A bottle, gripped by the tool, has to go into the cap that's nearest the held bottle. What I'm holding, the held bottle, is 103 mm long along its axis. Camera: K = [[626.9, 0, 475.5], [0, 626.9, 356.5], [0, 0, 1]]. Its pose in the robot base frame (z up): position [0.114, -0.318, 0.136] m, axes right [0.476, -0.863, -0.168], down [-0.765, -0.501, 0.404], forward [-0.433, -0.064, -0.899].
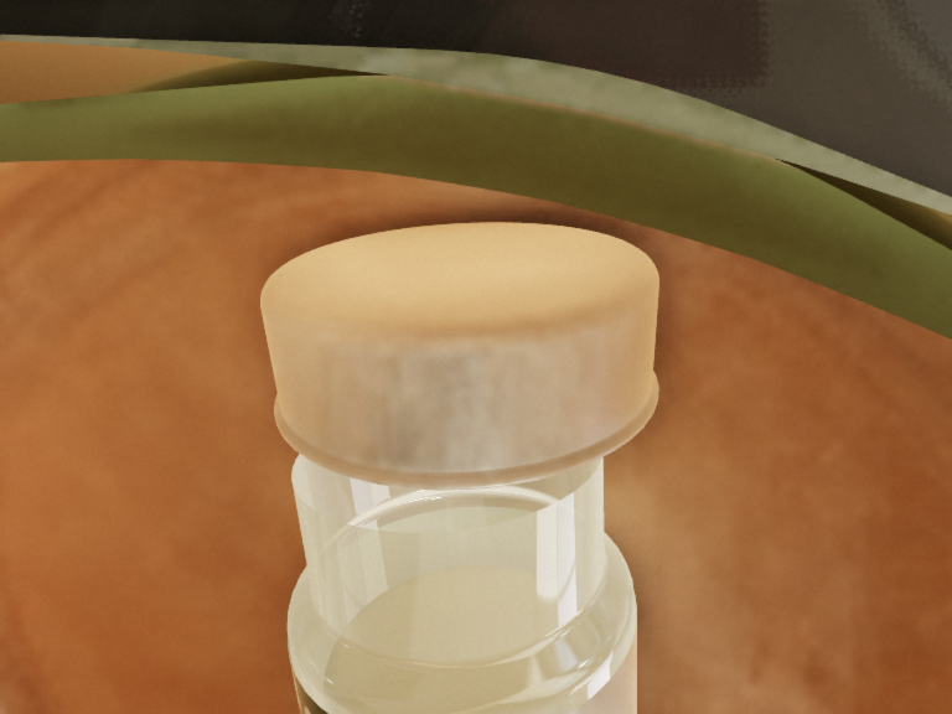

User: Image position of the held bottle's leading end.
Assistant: (447,446)
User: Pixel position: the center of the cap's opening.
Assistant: (466,381)
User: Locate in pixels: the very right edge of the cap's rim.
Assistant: (644,368)
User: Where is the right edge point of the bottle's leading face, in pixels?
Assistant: (598,432)
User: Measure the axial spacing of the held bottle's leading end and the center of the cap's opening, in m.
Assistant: 0.009
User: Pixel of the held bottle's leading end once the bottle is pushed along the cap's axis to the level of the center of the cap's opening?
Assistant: (442,375)
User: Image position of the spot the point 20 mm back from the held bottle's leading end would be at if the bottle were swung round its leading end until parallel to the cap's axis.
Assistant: (458,577)
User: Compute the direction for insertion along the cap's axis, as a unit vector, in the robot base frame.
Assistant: [0.85, 0.53, 0.00]
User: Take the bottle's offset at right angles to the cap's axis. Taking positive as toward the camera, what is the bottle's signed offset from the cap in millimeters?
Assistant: -2 mm
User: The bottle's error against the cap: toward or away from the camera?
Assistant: Away
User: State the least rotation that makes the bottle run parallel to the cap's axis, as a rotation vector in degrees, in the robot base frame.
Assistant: [3, -5, -2]
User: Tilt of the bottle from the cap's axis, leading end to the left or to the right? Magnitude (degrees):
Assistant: 1.1° left
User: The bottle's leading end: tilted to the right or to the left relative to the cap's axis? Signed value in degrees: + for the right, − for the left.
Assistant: -1.1
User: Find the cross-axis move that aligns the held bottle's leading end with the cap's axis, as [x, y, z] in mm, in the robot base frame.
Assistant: [1.6, -2.5, 1.1]
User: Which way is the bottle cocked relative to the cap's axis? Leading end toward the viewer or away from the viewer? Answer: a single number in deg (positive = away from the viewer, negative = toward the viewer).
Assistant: 6.4
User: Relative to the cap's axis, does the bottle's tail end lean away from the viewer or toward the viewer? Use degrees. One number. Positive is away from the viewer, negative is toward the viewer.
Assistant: -6.4
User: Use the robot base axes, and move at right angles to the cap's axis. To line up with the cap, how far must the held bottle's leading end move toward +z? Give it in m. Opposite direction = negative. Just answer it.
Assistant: 0.001
